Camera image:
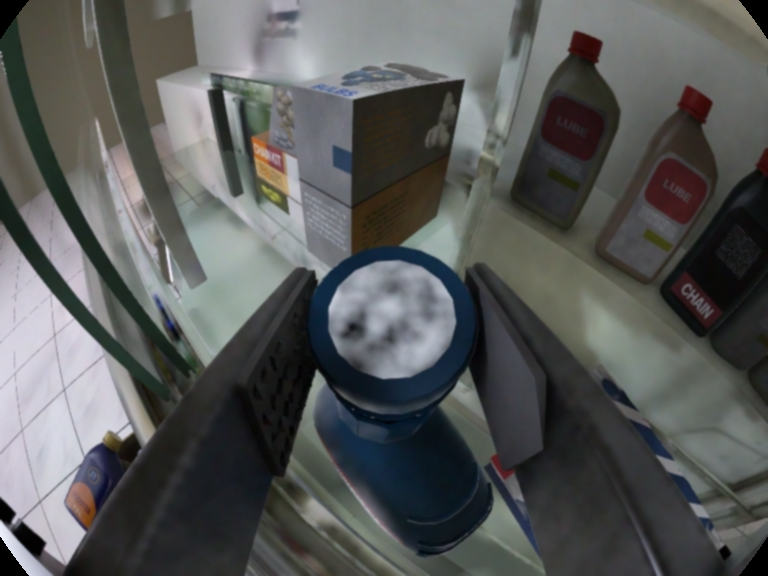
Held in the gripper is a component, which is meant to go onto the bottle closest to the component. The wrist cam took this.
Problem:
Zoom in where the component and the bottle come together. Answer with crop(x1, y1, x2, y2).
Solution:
crop(290, 230, 550, 490)
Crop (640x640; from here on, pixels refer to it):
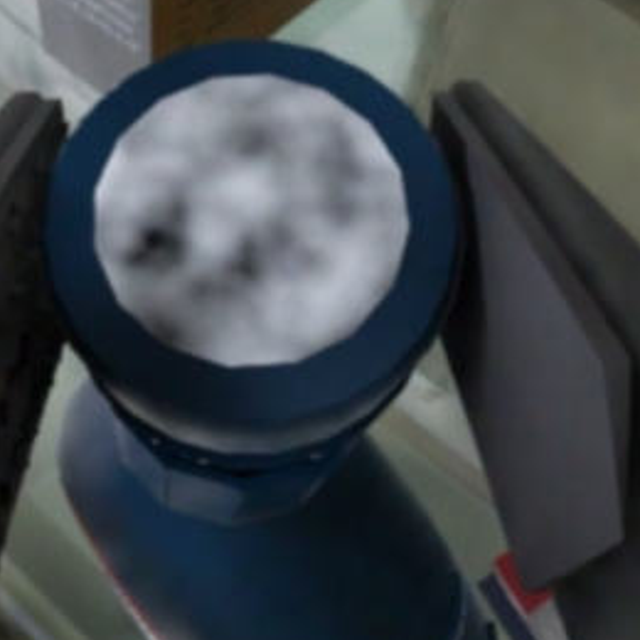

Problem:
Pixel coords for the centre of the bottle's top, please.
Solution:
x=243, y=350

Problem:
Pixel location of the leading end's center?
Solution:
x=250, y=291

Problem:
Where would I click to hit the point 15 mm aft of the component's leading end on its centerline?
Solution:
x=250, y=248

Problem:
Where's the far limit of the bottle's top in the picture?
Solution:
x=265, y=235

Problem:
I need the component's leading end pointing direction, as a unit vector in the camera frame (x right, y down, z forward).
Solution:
[0.02, 0.46, 0.89]

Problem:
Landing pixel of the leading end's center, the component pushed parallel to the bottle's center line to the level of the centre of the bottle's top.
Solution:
x=244, y=327

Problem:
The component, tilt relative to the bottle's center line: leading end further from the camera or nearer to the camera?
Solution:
Further

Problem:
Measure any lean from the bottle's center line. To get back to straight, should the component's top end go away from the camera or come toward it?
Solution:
Away

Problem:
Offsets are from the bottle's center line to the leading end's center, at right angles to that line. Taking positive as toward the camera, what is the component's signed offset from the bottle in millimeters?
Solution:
-3.2 mm

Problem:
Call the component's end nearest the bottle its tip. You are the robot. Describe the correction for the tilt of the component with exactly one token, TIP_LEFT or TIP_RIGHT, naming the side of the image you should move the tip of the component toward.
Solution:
TIP_LEFT

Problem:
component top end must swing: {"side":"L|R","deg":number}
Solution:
{"side":"R","deg":2.9}
